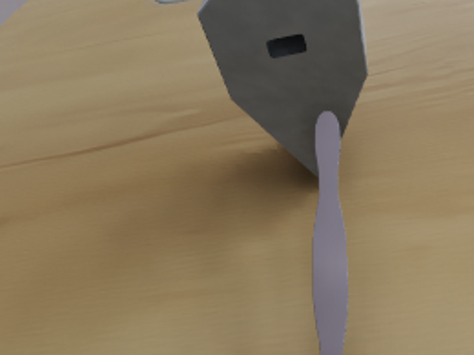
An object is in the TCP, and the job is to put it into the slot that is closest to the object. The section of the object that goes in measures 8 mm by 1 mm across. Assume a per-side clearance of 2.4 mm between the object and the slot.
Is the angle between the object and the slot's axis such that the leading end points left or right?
Left
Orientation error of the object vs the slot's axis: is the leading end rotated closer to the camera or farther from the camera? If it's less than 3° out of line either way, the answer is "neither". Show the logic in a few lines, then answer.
Leading end at [326, 111]
50 mm back along its center line: [329, 242]
If it were straight, that would be at [323, 218]
The difference has a component of 25.8 px farther from the camera
At about 2.69 px/mm, that's 25.8 / 2.69 = 9.6 mm
Its tail end leans asin(9.6 / 50) = 11° that way, so its leading end points closer to the camera
So: Closer
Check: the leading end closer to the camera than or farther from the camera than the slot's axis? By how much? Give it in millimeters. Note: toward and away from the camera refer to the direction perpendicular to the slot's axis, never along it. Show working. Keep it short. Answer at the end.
Leading end at [326, 111], slot at [286, 46]
Gap along the axis ≈ 18.9 mm
Pushed straight in, it lands at [327, 82]
Its miss has a component of 29.9 px farther from the camera
Scale that way ≈ 2.94 px/mm
Offset = 29.9 / 2.94 = 10.2 mm
So: Farther, 10.2 mm
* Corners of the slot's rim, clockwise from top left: [265, 41], [303, 33], [307, 51], [270, 59]
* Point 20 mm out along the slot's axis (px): [281, 76]
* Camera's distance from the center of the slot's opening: 16.9 cm
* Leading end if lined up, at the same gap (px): [282, 74]
